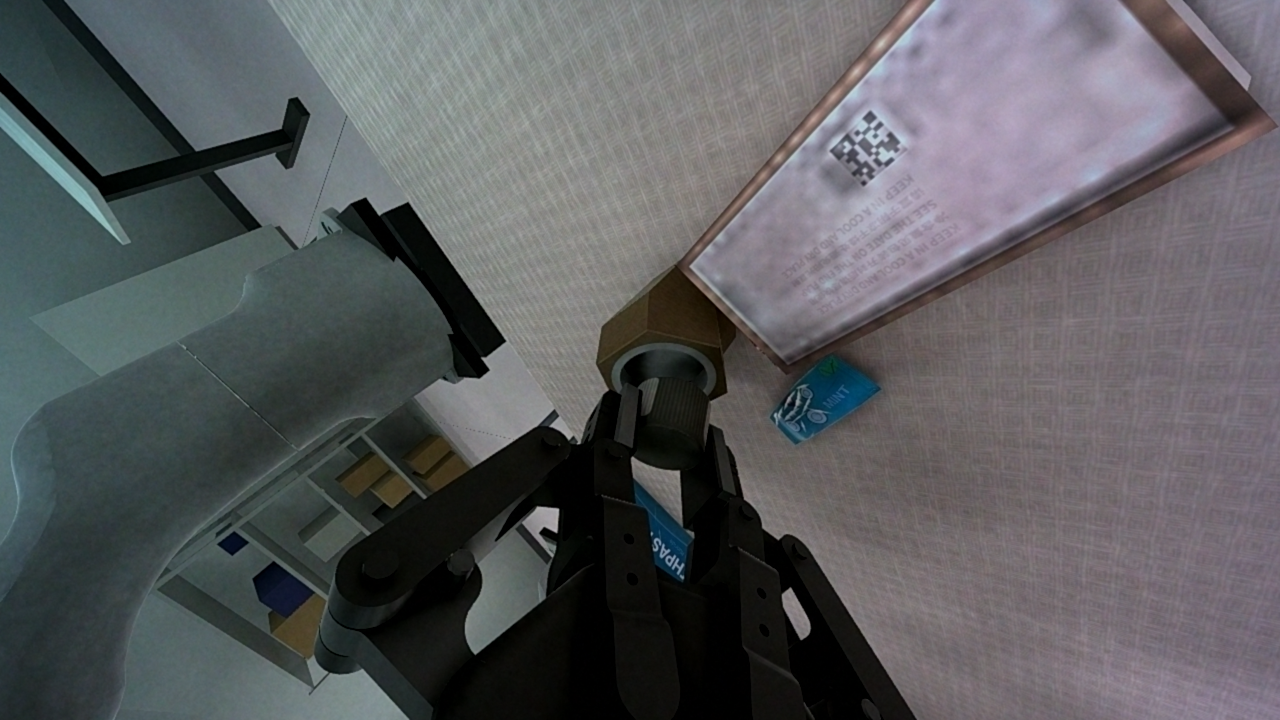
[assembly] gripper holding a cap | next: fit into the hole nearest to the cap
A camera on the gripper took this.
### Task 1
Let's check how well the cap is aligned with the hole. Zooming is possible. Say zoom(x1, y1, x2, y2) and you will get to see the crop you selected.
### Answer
zoom(590, 310, 800, 520)
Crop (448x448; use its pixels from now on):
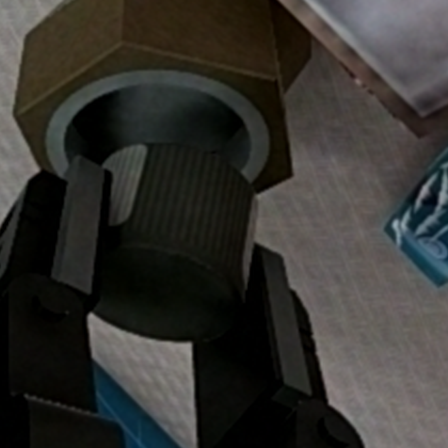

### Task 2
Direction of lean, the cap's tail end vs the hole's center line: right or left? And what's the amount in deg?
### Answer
Left, 10.8 deg

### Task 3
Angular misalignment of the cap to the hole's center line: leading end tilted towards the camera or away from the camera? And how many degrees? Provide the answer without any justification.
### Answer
Towards, 0.5 deg

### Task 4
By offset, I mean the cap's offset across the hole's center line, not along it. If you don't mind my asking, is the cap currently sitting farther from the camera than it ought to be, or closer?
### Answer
farther

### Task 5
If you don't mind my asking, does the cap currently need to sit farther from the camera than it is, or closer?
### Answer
closer
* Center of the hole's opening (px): (156, 148)
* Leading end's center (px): (177, 193)
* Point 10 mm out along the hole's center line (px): (156, 190)
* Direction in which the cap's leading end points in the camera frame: [0.23, -0.73, 0.65]
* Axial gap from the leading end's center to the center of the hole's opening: 7.3 mm
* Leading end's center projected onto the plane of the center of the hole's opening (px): (176, 163)
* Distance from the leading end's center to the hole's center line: 5.9 mm
